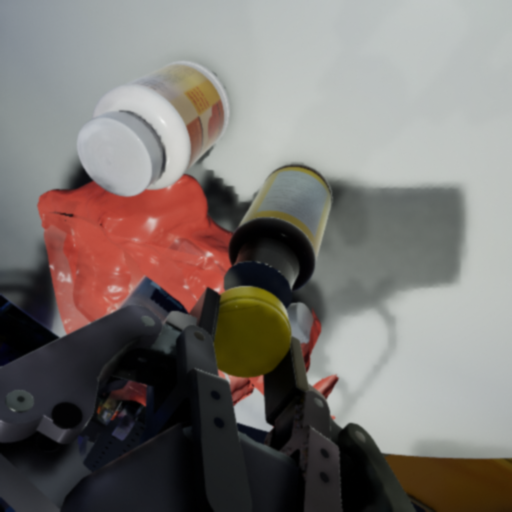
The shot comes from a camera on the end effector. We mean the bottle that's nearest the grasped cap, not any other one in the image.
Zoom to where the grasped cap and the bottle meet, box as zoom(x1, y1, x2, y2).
zoom(160, 200, 340, 380)
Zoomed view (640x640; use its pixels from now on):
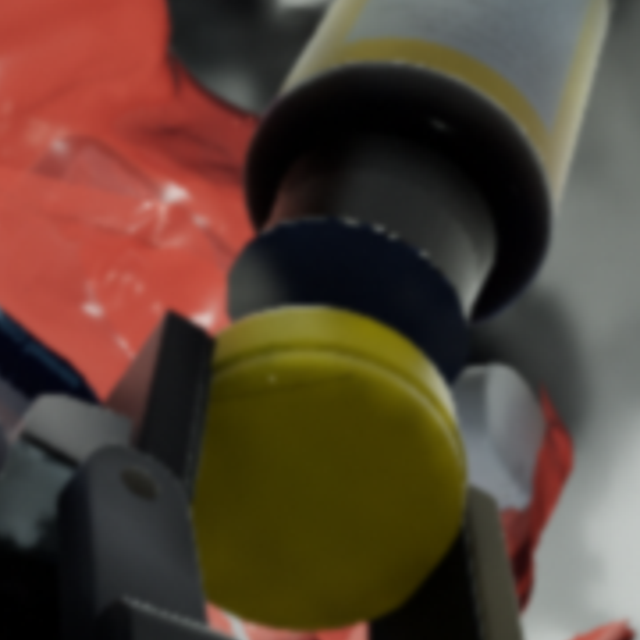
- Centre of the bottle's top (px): (345, 322)
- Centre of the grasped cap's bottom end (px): (307, 441)
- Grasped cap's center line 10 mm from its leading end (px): (306, 483)
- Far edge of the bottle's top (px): (311, 403)
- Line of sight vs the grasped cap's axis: 31.7 degrees
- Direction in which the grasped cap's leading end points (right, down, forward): [0.00, -0.37, 0.93]
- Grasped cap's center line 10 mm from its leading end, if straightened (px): (284, 496)
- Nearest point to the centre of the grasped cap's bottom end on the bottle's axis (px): (304, 417)
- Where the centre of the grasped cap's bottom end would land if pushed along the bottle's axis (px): (347, 345)
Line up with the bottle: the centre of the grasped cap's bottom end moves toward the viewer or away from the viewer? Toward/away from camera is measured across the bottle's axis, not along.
Toward
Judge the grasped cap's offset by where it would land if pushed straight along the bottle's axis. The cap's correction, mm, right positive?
-1.6 mm
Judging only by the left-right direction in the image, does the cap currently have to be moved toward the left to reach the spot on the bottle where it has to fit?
Yes
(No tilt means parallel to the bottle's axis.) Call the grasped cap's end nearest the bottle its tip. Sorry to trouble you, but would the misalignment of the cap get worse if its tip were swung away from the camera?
Yes
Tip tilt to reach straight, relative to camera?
18.6° toward the camera.
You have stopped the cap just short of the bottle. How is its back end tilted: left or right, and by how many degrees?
Right, 10.6°
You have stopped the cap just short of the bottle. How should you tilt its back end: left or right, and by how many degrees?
Left, 10.6°
